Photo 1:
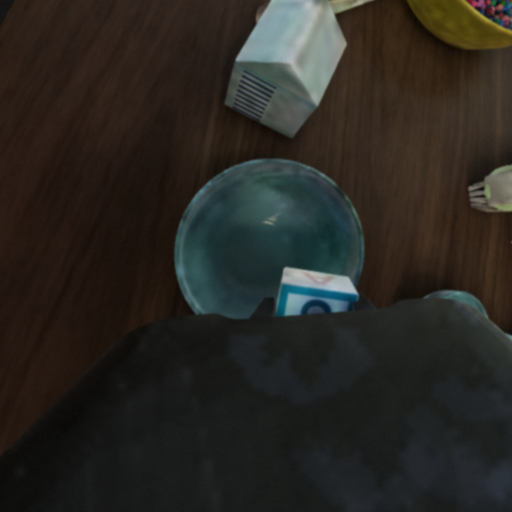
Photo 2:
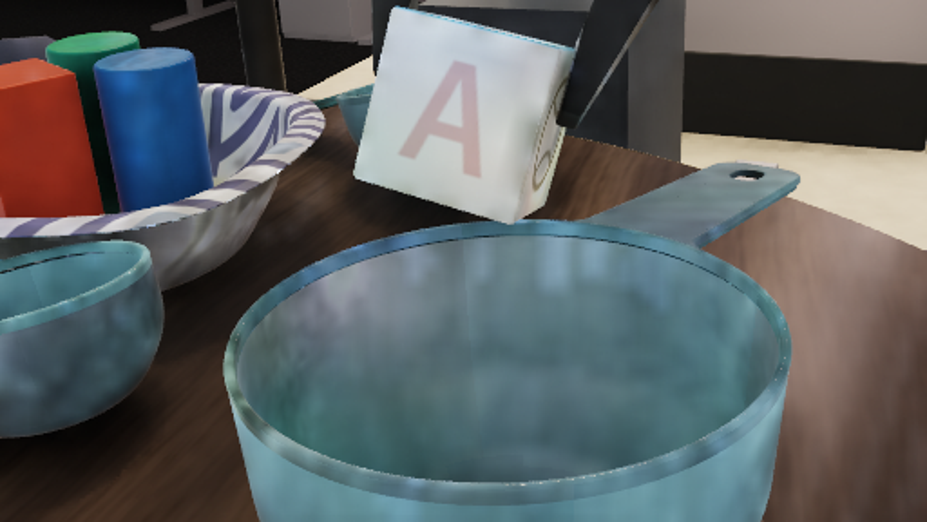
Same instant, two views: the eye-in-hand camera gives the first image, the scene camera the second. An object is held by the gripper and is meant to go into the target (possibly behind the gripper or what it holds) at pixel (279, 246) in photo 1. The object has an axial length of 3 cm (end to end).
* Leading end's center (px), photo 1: (311, 304)
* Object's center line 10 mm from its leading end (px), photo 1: (311, 311)
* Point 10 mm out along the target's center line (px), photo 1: (285, 244)
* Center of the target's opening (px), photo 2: (504, 323)
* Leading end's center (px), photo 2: (453, 193)
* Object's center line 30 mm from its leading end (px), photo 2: (494, 30)
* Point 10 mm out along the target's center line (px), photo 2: (502, 268)
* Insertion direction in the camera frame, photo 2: [0.05, 0.91, 0.42]
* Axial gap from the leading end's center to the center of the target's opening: 12 mm
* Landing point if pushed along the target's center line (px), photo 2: (457, 254)
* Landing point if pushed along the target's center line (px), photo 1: (303, 303)
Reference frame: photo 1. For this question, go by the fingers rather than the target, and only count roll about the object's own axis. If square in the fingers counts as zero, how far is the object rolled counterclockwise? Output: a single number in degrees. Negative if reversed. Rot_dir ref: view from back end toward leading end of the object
-11.8
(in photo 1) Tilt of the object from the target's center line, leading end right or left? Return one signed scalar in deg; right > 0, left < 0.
+14.9
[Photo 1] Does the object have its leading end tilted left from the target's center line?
No
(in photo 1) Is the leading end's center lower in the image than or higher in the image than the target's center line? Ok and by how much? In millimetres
Lower, 26 mm
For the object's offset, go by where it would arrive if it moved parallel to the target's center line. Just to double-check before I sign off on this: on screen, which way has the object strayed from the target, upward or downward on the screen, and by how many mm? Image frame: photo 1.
Downward, 26 mm
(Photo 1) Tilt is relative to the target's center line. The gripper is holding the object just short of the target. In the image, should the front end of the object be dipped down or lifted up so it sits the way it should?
down
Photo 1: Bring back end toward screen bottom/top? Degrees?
Toward screen top, 14.1°
